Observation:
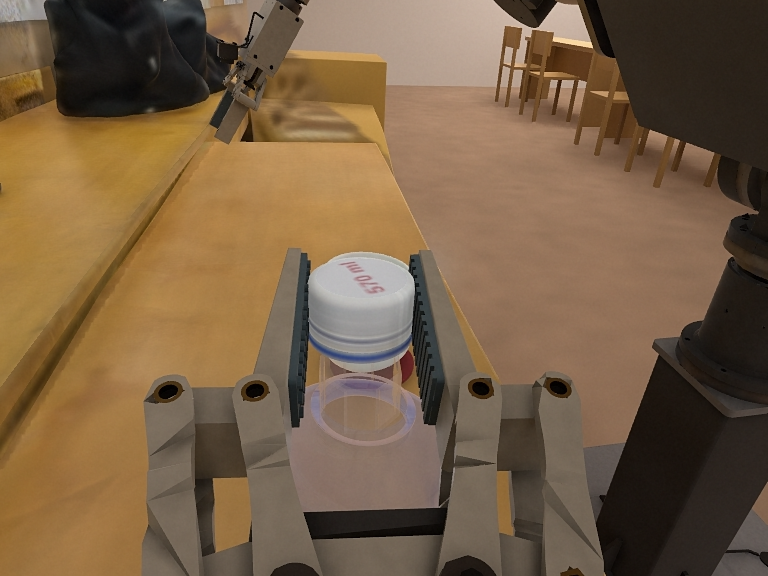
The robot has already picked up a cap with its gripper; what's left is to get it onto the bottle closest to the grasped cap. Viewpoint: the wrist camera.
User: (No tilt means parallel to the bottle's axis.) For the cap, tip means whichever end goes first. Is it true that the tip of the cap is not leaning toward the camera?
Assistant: No
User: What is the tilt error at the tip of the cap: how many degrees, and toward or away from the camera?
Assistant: 3° toward the camera
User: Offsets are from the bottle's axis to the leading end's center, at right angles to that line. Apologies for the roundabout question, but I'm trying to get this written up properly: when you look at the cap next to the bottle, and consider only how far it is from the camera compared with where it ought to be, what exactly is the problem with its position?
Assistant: It's too far from the camera
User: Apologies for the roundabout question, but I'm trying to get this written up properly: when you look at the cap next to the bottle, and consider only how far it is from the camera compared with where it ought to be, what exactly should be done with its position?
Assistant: Move it closer to the camera
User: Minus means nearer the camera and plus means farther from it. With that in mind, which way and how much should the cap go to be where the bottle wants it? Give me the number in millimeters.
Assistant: -5.0 mm
